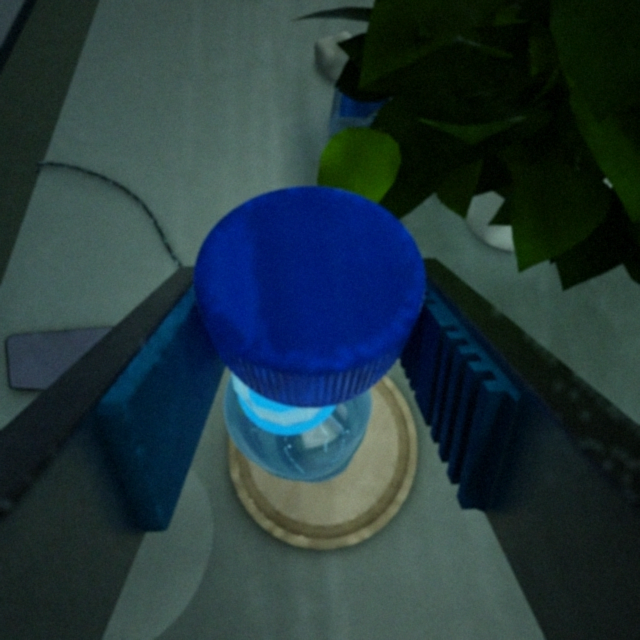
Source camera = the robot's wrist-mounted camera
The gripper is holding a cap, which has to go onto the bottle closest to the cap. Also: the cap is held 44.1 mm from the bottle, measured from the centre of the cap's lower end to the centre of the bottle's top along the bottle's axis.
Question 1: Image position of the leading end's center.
(310, 319)

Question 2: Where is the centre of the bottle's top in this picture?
(282, 363)

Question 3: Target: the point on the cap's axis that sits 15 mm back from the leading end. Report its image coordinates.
(310, 279)

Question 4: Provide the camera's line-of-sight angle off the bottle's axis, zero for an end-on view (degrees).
20 degrees

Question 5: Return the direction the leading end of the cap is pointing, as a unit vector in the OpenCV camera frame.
[-0.02, 0.50, 0.87]

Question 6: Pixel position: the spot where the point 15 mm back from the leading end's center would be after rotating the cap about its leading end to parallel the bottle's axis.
(304, 285)

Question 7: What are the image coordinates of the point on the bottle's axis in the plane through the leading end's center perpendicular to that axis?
(255, 302)

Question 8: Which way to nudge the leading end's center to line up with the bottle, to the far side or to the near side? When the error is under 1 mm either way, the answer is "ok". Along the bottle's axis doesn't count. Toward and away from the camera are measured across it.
Far side

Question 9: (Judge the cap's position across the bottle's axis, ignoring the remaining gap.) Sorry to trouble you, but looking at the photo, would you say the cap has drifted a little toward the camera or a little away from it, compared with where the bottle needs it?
toward

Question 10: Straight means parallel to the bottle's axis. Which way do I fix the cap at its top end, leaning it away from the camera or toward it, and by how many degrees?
Toward the camera, 3°

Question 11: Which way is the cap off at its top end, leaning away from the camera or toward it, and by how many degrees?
Away from the camera, 3°

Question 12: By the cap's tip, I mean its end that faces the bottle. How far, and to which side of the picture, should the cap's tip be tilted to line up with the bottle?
5° to the right

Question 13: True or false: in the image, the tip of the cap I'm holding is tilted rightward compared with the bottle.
False
